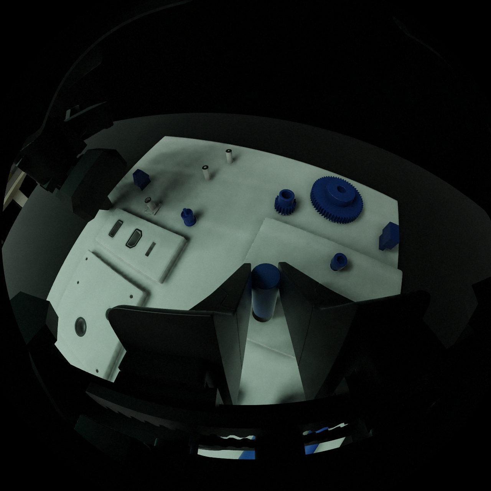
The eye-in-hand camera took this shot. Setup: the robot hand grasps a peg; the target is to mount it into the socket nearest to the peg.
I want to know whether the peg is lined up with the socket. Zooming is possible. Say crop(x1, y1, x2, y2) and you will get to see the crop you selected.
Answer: crop(210, 260, 310, 360)
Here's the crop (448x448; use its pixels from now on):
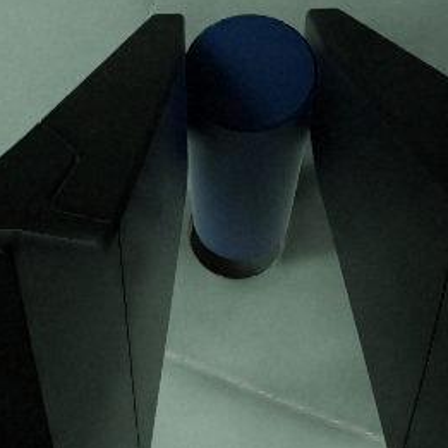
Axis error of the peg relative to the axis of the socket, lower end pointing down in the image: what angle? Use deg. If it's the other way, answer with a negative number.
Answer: 12
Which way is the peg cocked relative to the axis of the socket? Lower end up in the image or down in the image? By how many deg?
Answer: 12 deg down
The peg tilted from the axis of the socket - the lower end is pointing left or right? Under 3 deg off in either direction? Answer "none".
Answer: none
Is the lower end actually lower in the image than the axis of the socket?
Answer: No
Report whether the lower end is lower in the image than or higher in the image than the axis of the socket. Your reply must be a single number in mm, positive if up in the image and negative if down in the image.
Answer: 1
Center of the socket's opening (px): [238, 230]
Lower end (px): [241, 215]
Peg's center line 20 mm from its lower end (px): [244, 168]
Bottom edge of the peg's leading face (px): [242, 261]
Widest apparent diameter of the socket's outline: 98 px
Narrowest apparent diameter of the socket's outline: 95 px
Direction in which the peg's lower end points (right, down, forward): [0.06, 0.62, 0.78]
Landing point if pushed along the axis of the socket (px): [239, 221]
